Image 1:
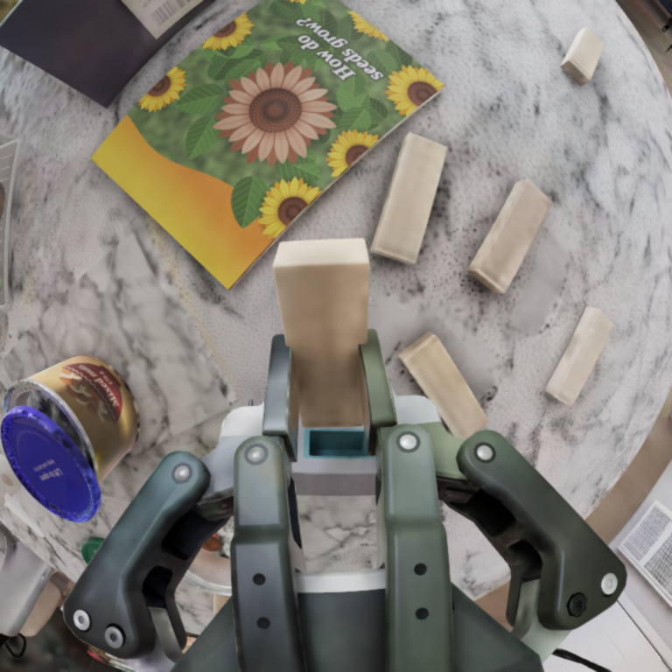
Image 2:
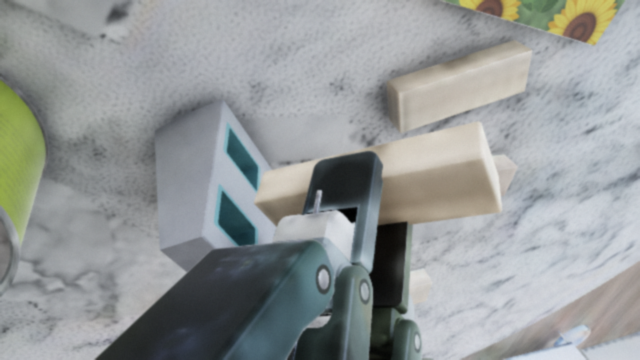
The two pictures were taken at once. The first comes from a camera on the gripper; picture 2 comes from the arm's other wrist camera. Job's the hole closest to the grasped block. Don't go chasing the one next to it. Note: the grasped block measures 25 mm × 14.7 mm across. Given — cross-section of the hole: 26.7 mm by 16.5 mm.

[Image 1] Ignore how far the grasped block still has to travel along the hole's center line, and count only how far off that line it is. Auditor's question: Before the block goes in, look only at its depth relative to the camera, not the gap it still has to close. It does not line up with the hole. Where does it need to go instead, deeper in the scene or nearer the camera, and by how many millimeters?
Deeper in the scene, 0.9 mm
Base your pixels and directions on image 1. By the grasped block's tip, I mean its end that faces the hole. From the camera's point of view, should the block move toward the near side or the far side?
Toward the far side.
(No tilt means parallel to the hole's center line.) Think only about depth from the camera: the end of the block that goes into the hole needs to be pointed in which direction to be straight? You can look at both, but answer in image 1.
Toward the camera
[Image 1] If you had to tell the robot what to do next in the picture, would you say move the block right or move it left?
I'd say move it right.
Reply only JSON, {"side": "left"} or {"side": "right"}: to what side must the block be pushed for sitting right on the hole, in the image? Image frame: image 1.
{"side": "right"}
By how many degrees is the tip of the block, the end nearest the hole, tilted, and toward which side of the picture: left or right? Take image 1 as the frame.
5° to the right
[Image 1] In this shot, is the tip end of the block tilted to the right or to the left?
It's tilted to the right.
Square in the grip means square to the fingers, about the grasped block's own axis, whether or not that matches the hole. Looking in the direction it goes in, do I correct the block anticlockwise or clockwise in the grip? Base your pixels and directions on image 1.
anticlockwise
